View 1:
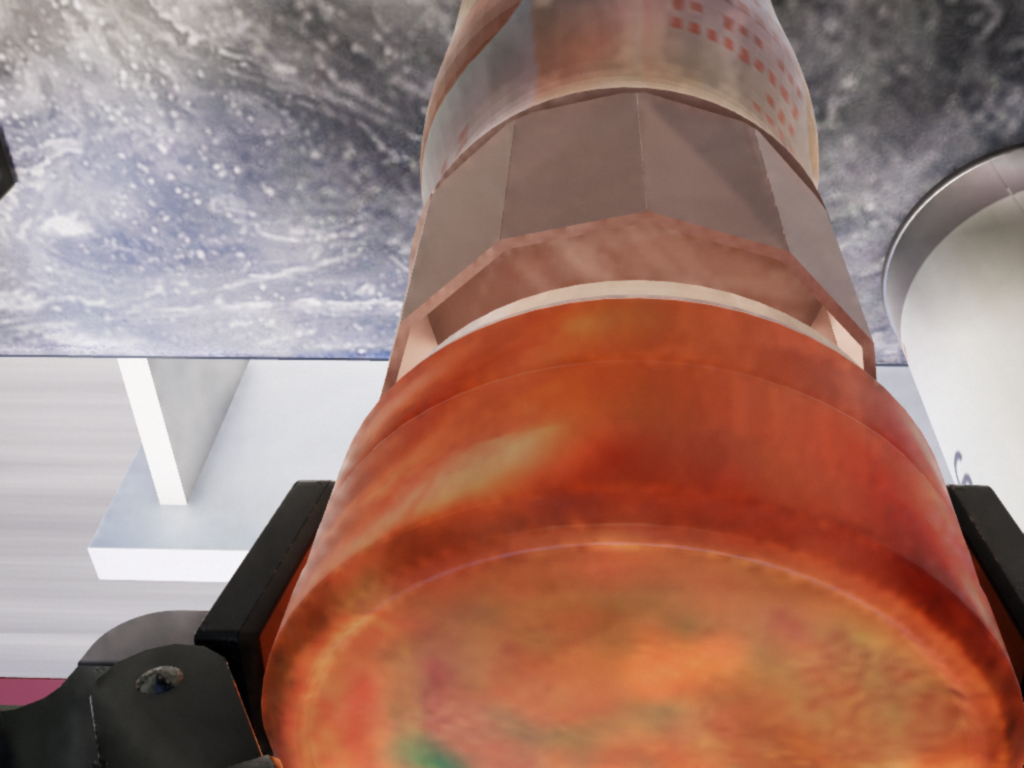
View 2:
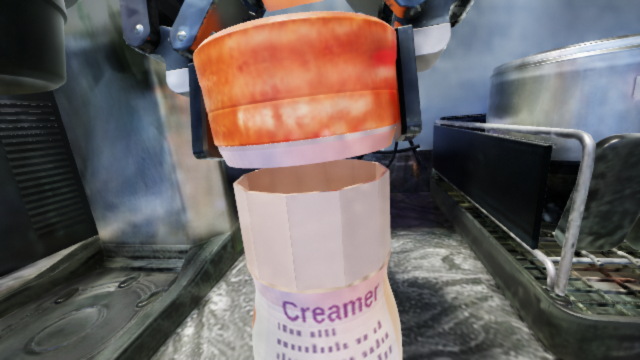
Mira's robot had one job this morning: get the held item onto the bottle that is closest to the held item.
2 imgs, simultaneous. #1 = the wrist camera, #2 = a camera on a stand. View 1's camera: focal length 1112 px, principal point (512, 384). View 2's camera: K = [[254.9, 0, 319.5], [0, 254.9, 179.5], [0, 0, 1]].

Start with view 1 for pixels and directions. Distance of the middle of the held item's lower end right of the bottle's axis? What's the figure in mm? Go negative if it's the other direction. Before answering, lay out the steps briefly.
Leading end at (633, 509), bottle at (625, 439)
Gap along the axis ≈ 10.0 mm
Pushed straight on, it lands at (631, 456)
Its miss has a component of 4.8 px right
Scale that way ≈ 7.77 px/mm
Offset = 4.8 / 7.77 = 0.6 mm
Answer: +0.6
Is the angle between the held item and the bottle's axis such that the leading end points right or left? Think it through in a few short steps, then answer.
Leading end at (633, 509)
30 mm back along its center line: (631, 713)
If it were straight, that would be at (643, 713)
The difference has a component of 12.0 px left
At about 9.92 px/mm, that's 12.0 / 9.92 = 1.2 mm
Its tail end leans asin(1.2 / 30) = 2° that way, so its leading end points right
Answer: Right
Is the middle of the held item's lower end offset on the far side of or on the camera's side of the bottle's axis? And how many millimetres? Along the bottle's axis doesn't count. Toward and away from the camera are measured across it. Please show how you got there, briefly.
View 1: leading end at (633, 509), bottle at (625, 439)
View 2: leading end at (309, 150), bottle at (311, 172)
Let g be the gap along the axis, d the offset away from view 1's camera, and s the offset to the right in view 1
s ≈ 0.6 mm
In view 1 it looks 8.7 mm out along the axis: 0.64 g + 0.77 d = 8.7
In view 2 it looks 9.2 mm out along the axis: 0.98 g - 0.21 d - 0.03 s = 9.2
Solving: g = 10.0 mm, d = 3.0 mm
Answer: 3.0 mm to the far side
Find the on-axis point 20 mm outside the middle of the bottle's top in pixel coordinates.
(630, 550)
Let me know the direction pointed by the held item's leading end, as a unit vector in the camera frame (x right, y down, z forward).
[0.09, -0.60, 0.79]
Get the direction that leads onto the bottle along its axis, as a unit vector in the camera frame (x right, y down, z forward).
[0.06, -0.60, 0.80]
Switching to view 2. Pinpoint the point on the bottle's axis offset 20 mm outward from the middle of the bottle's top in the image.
(307, 125)
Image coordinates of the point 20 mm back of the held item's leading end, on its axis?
(303, 99)
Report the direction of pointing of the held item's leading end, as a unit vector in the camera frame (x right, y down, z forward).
[0.12, 0.96, 0.24]
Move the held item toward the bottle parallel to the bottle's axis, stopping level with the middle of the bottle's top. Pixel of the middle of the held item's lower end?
(312, 173)
